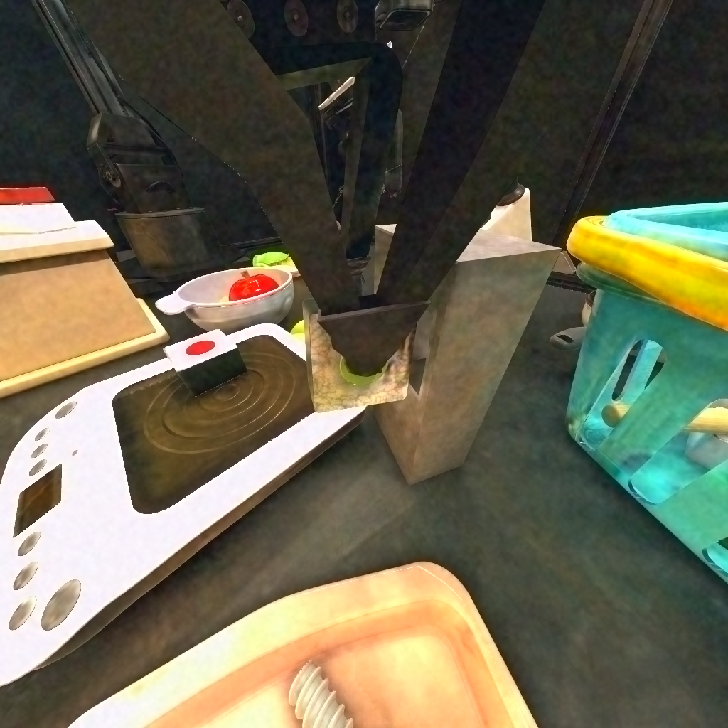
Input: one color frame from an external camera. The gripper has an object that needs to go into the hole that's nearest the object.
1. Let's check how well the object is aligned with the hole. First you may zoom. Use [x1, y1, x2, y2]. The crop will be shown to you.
[270, 230, 470, 430]
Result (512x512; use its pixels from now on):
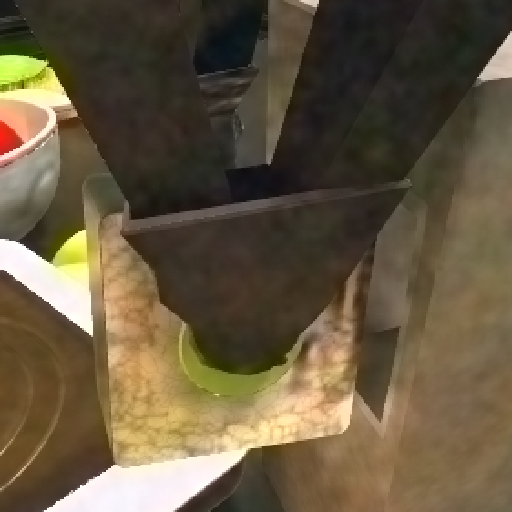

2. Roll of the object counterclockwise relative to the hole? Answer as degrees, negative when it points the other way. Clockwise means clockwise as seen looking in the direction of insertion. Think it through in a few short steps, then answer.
Across its leading end, its midline runs from [320, 398] to [346, 184]
Matched to the hole, that would run from [313, 387] to [356, 191]
So it's rolled about 10° counterclockwise
So: 10

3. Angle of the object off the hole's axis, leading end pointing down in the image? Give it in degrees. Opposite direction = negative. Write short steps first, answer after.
Leading end at [332, 300]
30 mm back along its center line: [147, 316]
If it were straight, that would be at [150, 340]
The difference has a component of 23.6 px up in the image
At about 6.74 px/mm, that's 23.6 / 6.74 = 3.5 mm
Its rear end leans asin(3.5 / 30) = 7° that way, so its leading end points down in the image
So: 7

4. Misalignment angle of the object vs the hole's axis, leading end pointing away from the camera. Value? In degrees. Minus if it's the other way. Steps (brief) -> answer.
If it were straight, the object would be seen about 66° from end-on
It's seen about 64° from end-on
Its rear end leans 66 - 64 = 2° towards the camera, so its leading end points away from the camera
So: 2

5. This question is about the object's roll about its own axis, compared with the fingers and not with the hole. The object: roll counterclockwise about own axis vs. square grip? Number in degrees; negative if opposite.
12
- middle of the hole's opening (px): [361, 294]
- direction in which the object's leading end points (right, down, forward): [0.95, -0.10, 0.29]
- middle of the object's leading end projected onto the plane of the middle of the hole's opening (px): [361, 293]
